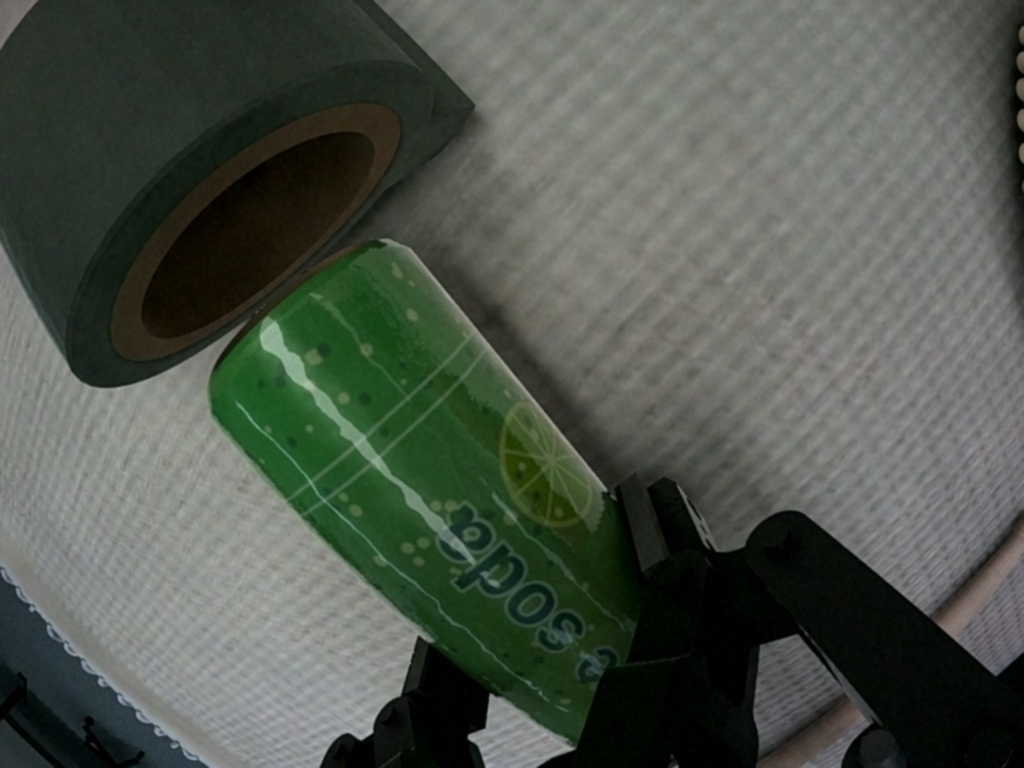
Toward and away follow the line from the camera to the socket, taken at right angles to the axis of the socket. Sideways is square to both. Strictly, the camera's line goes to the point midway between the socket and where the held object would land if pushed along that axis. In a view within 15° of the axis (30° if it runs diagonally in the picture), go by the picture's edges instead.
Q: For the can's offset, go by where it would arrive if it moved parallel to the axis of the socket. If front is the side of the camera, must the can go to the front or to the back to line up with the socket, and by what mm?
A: To the front, 7.0 mm.
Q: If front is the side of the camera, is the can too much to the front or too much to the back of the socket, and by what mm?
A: Too much to the back, 7.0 mm.
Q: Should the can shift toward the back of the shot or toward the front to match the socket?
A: Toward the front
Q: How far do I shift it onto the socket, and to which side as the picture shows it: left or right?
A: 4.4 mm to the right
